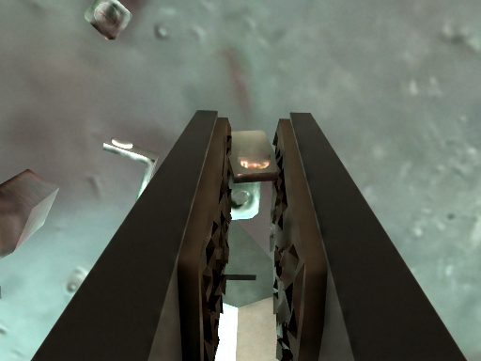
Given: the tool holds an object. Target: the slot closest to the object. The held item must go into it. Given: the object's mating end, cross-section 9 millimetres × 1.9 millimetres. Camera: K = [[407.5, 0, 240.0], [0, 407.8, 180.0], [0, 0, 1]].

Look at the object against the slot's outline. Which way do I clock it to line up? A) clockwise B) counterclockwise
A
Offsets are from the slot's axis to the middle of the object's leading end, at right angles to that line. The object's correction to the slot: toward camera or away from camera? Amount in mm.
Toward camera, 3.4 mm.
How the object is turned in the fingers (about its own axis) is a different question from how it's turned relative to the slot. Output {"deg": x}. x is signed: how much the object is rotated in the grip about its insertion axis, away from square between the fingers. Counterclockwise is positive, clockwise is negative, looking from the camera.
{"deg": 12.6}
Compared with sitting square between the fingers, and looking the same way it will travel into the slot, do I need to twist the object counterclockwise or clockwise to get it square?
clockwise
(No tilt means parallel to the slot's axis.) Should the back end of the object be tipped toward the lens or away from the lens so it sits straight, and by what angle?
Away from the lens, 19.6°
